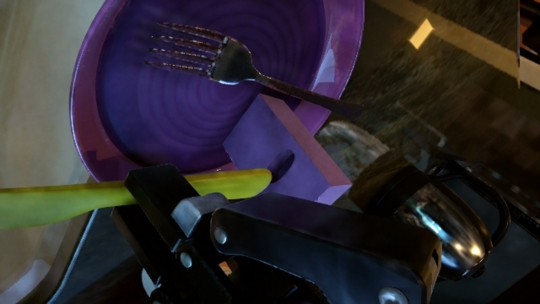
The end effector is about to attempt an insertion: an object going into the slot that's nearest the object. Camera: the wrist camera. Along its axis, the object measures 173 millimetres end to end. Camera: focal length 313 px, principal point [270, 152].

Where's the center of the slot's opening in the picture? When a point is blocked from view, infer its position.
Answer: [279, 166]
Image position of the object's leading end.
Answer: [267, 182]
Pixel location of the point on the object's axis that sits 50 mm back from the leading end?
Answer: [196, 187]
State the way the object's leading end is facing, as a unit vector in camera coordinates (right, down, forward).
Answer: [0.68, 0.02, 0.73]
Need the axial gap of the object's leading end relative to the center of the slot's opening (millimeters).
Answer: 10 mm
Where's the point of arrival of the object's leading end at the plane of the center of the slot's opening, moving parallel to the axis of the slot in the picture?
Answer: [277, 181]
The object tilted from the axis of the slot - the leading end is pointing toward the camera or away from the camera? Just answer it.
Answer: Toward
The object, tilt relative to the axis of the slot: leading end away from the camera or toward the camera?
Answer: Toward
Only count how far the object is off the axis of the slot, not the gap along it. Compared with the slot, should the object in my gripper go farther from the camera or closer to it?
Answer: It should go closer to the camera.
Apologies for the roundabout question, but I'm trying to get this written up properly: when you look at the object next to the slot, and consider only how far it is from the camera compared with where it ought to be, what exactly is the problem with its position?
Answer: It's too far from the camera
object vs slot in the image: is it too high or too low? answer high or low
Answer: low
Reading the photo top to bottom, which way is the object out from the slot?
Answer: Toward the bottom
